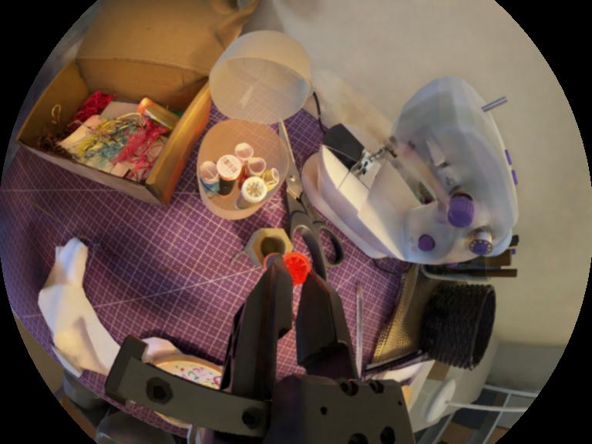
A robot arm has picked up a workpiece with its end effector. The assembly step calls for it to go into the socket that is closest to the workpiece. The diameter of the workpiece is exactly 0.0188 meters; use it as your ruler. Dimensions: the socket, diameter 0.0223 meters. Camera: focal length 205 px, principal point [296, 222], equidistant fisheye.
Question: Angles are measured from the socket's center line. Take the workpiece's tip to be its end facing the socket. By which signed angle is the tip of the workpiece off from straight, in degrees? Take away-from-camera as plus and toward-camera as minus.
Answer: +5.8°
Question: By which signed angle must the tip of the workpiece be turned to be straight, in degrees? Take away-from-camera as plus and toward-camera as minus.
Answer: -5.8°
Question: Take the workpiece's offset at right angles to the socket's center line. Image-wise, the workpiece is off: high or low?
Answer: Low
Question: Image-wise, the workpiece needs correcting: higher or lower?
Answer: Higher
